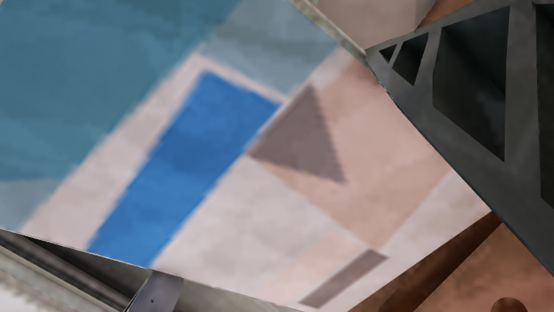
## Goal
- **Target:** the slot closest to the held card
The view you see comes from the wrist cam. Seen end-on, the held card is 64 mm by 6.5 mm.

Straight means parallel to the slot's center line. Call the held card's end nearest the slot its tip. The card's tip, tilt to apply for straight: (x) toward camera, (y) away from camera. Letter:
x
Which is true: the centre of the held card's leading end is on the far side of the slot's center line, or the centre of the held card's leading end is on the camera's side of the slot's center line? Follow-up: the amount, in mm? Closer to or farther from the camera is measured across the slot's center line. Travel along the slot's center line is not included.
0.3 mm to the far side
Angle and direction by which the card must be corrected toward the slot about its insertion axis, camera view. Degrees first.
8° counterclockwise
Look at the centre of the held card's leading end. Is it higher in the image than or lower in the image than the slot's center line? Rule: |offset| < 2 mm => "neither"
Lower
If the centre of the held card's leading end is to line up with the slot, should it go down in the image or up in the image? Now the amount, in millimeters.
6.2 mm up
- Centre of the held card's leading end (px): [411, 255]
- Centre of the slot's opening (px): [453, 250]
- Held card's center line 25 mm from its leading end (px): [356, 228]
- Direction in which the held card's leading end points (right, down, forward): [0.73, 0.41, 0.54]
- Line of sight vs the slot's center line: 39°
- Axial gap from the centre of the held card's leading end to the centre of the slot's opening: 14.2 mm
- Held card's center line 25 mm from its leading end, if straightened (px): [344, 227]
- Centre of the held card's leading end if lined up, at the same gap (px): [421, 235]
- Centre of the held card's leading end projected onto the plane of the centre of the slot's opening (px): [444, 269]
